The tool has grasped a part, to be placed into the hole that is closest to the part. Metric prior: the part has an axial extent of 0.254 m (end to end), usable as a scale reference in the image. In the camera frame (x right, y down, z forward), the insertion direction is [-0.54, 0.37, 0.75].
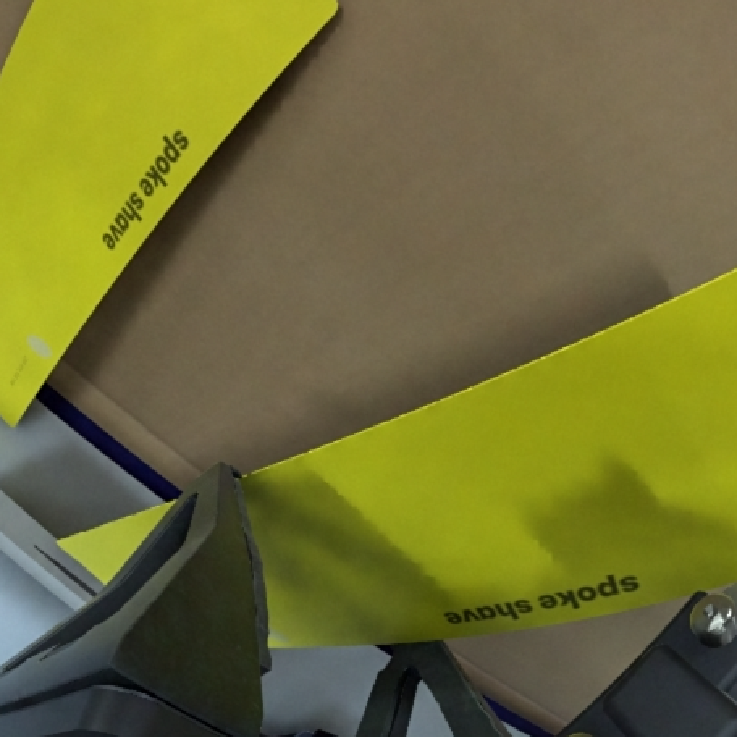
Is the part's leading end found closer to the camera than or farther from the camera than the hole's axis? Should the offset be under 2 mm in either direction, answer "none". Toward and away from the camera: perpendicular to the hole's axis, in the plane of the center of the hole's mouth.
farther
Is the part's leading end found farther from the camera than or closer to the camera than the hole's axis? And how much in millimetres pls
4.2 mm farther
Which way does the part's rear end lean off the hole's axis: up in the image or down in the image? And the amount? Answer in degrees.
0°
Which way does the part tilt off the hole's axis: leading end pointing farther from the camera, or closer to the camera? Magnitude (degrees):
6° closer
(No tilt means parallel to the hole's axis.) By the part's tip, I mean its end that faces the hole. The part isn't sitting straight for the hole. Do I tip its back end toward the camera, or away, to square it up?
Toward
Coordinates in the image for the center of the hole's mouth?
x=99, y=599
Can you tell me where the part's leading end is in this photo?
x=120, y=598
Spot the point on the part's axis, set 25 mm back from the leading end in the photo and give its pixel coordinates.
x=147, y=595
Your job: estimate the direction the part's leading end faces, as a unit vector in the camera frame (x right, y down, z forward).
[-0.63, 0.37, 0.69]
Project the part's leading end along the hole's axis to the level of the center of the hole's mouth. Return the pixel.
x=108, y=598
